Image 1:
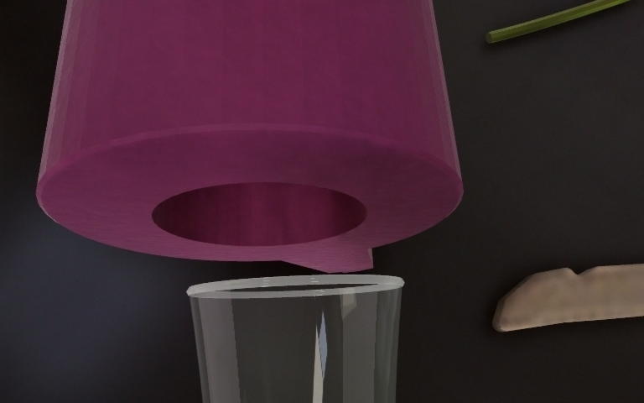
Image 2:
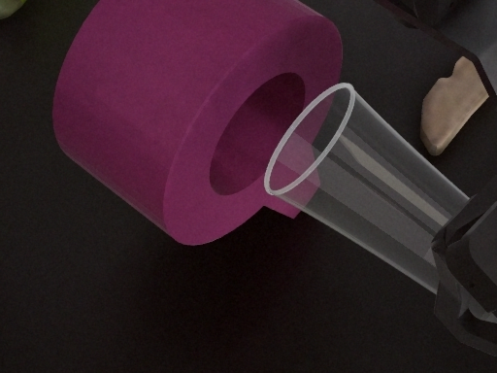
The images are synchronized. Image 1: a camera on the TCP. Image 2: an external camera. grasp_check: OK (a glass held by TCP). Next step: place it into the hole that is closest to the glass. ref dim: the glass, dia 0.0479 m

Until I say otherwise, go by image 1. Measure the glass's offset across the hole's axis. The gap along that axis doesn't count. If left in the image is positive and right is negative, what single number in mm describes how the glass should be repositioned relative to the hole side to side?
+8 mm
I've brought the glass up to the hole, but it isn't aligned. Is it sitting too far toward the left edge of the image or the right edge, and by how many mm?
The right edge, 8 mm
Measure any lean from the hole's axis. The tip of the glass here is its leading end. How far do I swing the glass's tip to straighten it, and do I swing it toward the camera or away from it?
5°, away from the camera
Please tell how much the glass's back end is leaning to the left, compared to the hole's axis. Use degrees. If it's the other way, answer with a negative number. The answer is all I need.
0
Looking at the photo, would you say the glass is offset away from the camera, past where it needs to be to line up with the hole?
No
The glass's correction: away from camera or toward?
Away from the camera.
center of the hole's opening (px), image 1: (262, 221)
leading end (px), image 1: (297, 285)
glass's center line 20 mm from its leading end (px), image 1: (300, 379)
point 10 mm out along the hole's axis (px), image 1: (263, 261)
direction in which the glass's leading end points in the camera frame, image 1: [-0.05, -0.97, 0.24]
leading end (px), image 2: (308, 138)
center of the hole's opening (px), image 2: (258, 135)
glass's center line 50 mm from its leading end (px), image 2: (420, 223)
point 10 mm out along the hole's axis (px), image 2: (279, 149)
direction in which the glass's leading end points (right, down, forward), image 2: [-0.74, -0.59, 0.33]
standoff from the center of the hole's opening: 1.7 cm
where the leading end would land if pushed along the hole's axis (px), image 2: (273, 114)
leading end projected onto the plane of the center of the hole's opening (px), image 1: (294, 214)
